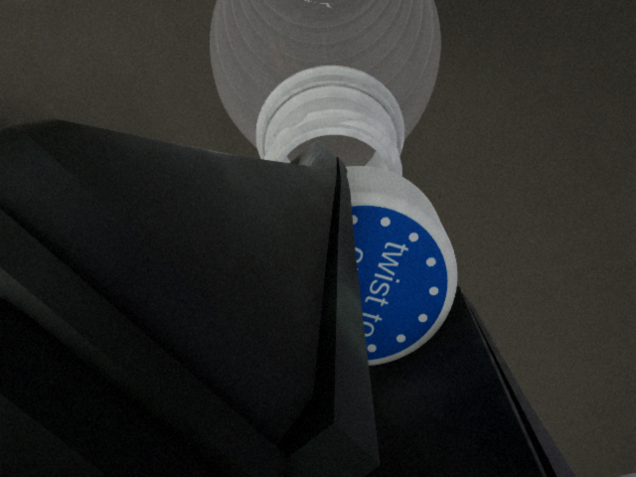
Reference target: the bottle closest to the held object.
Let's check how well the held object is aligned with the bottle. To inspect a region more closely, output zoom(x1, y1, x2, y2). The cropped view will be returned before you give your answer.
zoom(240, 60, 580, 400)
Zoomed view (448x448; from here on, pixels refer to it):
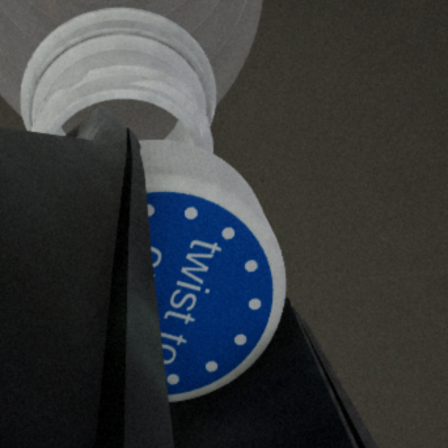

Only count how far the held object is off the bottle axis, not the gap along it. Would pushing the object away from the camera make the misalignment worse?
Yes
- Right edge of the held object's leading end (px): (267, 237)
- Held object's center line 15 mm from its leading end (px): (160, 296)
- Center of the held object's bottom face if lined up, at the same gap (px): (126, 227)
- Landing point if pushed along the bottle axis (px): (146, 188)
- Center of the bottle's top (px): (121, 167)
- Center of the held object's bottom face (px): (153, 249)
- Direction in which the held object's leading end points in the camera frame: [0.00, -0.35, 0.94]
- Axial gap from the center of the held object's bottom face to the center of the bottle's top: 0.0151 m
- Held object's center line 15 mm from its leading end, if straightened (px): (162, 325)
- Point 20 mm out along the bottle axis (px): (128, 249)
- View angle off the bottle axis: 32 degrees

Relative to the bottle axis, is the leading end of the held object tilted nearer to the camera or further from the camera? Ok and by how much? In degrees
Further, 16 degrees

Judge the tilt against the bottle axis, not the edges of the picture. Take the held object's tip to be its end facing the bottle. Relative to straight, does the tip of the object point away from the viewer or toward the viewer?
away
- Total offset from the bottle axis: 0.0053 m
